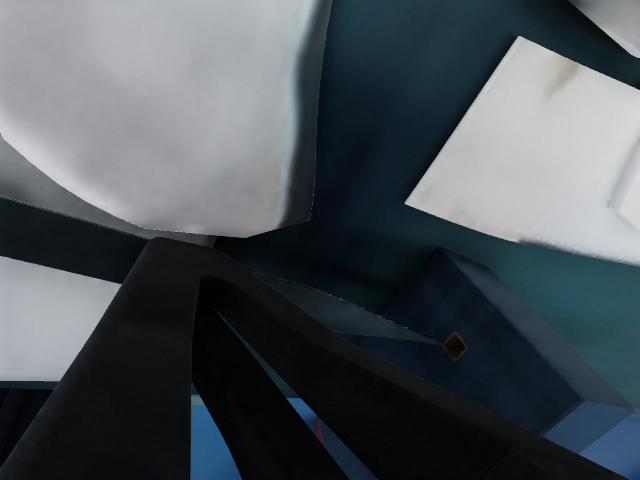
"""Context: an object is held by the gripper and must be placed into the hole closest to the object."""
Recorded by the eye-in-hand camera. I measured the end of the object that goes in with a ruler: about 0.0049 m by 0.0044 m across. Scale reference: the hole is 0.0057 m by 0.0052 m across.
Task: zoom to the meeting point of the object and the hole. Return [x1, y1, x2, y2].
[350, 260, 480, 390]
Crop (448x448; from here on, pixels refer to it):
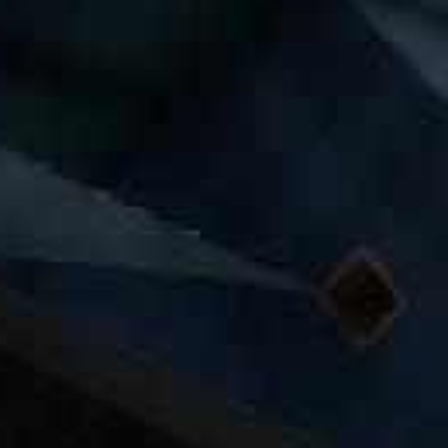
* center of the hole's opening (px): (360, 297)
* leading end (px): (303, 281)
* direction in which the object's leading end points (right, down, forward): [0.82, 0.31, 0.48]
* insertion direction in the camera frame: [0.82, 0.30, 0.49]
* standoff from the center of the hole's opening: 0.0021 m
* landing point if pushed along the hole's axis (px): (319, 285)
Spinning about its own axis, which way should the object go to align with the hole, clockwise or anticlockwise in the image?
It should go clockwise.
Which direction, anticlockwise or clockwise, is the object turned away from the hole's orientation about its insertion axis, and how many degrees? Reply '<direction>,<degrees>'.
anticlockwise,26
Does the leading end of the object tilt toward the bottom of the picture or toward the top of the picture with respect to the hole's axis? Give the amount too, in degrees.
down, 1 degree
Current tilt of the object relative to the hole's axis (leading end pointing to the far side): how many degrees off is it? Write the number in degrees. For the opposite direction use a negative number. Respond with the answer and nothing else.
0
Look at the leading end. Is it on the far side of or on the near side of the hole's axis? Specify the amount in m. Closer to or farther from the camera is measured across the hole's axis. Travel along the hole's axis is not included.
far side, 0.0045 m
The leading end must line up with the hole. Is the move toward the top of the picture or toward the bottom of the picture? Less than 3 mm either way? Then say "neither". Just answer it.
neither
